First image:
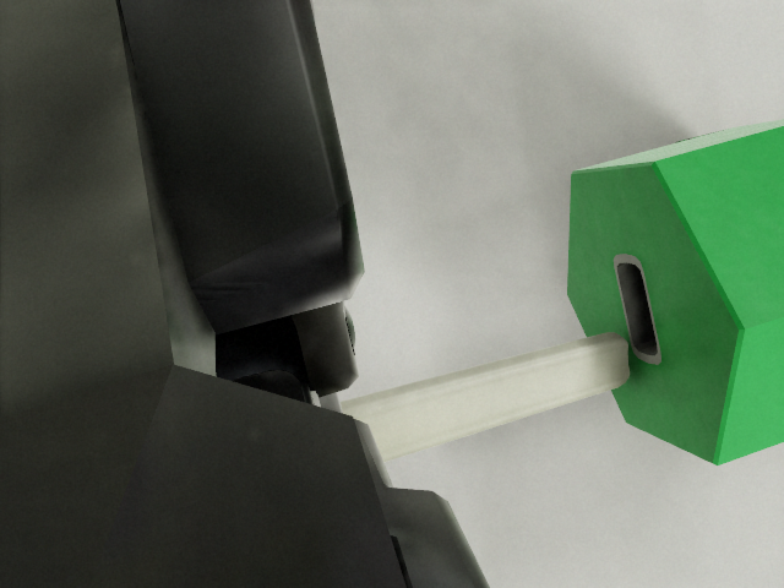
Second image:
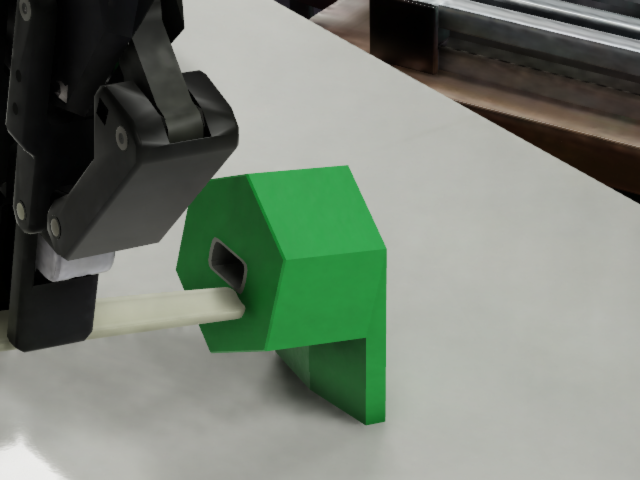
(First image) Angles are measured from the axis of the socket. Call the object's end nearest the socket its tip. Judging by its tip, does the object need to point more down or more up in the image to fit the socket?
up
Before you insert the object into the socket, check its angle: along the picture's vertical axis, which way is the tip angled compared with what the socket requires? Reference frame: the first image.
Down
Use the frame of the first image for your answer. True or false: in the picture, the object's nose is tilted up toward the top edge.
False
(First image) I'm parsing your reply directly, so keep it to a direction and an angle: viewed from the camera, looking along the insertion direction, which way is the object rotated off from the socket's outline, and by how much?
clockwise 16°
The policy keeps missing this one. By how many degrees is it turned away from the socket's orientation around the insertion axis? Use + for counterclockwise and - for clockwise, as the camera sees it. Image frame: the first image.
-16°
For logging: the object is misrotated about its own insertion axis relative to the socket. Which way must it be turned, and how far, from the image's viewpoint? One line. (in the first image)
counterclockwise 16 degrees
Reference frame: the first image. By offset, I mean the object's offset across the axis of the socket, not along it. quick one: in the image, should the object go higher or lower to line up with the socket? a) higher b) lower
a
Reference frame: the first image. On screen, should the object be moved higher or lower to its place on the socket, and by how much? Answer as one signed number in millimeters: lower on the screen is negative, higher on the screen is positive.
+7.2 mm
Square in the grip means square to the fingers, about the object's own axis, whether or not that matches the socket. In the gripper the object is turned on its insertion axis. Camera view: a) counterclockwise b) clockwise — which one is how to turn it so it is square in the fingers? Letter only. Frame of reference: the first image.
a
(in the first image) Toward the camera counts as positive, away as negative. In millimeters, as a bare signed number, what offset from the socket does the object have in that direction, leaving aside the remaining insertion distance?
-9.0
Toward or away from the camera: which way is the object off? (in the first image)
Away from the camera
